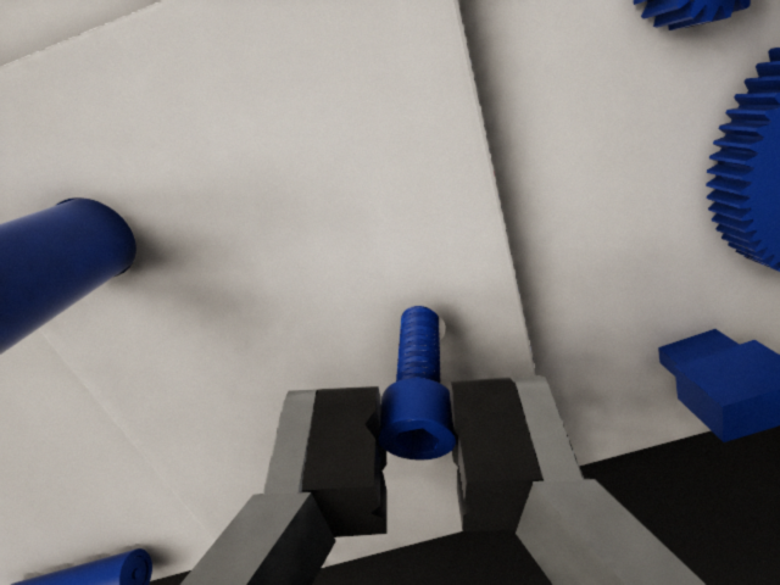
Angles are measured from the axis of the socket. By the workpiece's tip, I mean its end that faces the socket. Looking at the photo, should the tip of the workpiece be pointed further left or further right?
It should be pointed further left.
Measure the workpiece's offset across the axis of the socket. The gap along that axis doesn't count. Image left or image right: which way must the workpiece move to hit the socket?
Image right
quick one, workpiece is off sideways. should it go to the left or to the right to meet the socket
to the right
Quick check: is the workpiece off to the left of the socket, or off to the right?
It's off to the left.
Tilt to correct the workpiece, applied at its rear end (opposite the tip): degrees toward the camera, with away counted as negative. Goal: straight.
13°
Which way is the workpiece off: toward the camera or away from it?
Toward the camera, 7.2 mm.
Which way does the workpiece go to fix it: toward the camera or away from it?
Away from the camera, 7.2 mm.
